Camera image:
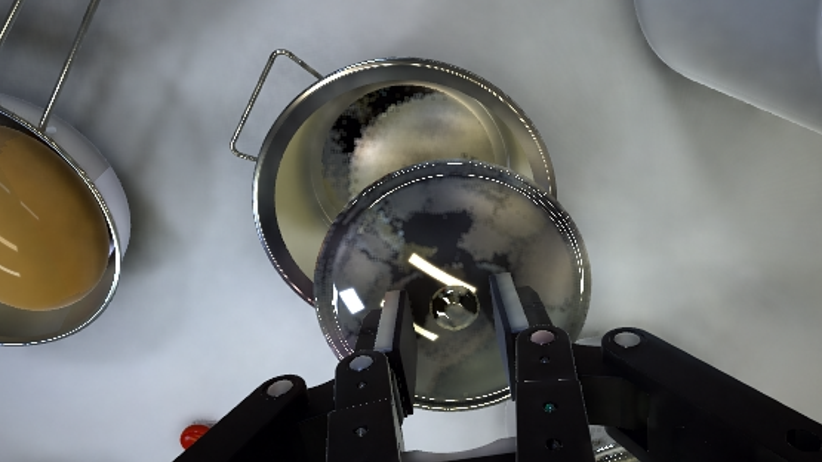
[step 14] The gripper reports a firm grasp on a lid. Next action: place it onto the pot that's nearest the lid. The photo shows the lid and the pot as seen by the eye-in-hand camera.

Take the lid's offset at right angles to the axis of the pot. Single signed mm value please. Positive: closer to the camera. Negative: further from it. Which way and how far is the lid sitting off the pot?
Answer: -24.9
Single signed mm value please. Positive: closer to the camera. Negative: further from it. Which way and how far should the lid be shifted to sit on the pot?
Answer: 24.9
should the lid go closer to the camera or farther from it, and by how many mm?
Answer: closer to the camera, 24.9 mm
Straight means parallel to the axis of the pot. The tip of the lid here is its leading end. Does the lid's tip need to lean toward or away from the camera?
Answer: It needs to lean toward the camera.
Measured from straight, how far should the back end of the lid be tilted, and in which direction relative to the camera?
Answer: 8°, away from the camera
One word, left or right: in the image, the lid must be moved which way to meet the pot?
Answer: left
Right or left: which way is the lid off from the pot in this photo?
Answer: It's off to the right.
